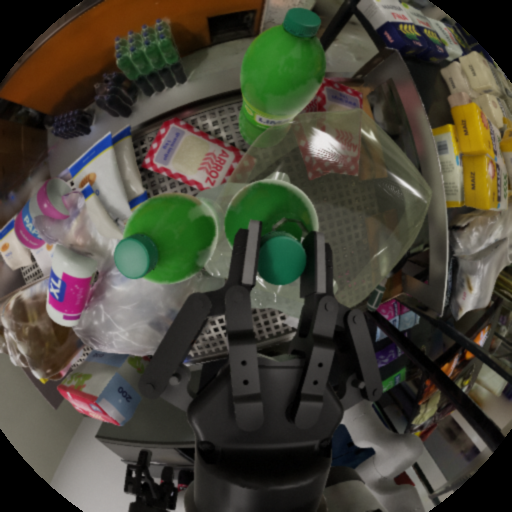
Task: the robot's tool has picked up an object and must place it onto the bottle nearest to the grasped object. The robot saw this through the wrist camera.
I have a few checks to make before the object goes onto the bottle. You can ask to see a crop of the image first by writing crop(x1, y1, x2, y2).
crop(220, 200, 320, 300)
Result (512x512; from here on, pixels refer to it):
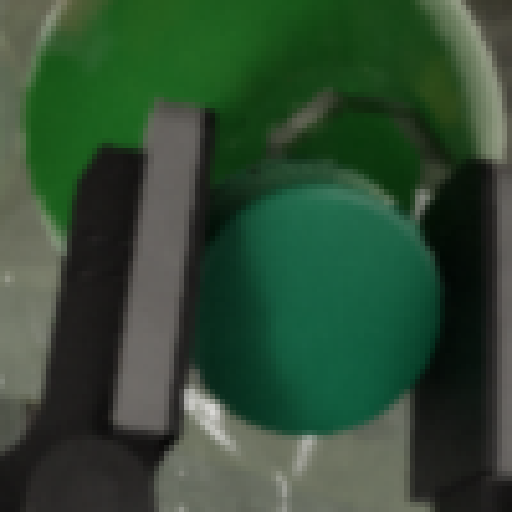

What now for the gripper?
Move the object 1.06 cm right and 1.00 cm up in the image. Then slide it straight on.
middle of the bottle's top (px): (367, 194)
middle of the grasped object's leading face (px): (293, 279)
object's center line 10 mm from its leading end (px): (307, 301)
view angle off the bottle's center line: 17°
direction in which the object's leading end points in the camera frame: [-0.07, -0.26, 0.96]
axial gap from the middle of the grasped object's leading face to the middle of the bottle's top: 0.49 cm
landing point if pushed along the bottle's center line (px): (286, 270)
